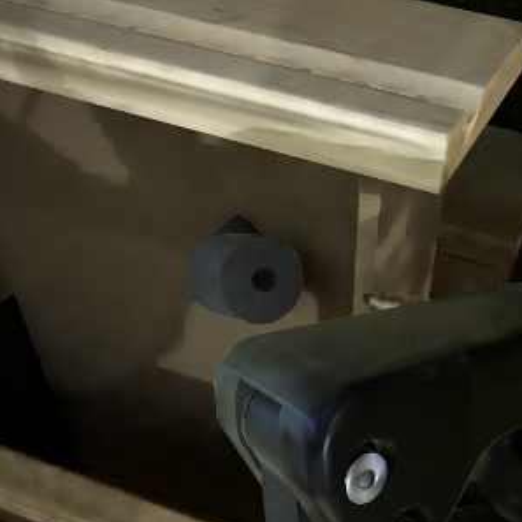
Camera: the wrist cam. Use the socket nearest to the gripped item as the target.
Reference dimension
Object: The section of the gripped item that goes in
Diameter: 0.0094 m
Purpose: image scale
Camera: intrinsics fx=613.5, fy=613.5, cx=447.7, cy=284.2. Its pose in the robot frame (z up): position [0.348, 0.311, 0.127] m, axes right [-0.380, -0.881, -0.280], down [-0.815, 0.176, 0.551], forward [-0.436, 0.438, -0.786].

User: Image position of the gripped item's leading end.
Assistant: [363, 296]
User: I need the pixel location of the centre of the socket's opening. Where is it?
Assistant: [263, 280]
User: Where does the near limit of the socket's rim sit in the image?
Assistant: [251, 278]
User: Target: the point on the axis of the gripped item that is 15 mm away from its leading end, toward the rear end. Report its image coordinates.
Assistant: [386, 302]
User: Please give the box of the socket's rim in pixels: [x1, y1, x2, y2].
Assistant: [251, 267, 275, 292]
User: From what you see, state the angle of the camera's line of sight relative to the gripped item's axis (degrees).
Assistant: 35°
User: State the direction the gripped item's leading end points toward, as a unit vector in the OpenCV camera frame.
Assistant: [-0.66, -0.13, 0.74]
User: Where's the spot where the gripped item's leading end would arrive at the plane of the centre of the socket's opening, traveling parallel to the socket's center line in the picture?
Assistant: [253, 278]
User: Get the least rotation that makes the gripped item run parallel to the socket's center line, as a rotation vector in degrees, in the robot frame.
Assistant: [2, 1, 2]
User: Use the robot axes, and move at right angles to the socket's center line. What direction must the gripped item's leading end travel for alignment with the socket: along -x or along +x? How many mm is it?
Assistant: -x, 4 mm
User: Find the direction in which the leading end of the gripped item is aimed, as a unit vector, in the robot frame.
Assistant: [0.03, 0.88, -0.47]
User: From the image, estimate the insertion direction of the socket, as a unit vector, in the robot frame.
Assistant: [0.00, 0.90, -0.44]
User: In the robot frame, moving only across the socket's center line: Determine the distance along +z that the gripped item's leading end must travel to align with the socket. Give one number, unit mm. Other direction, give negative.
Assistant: -4
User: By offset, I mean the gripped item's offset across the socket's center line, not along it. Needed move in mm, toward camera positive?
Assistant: -6 mm
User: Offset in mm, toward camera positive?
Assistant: 6 mm
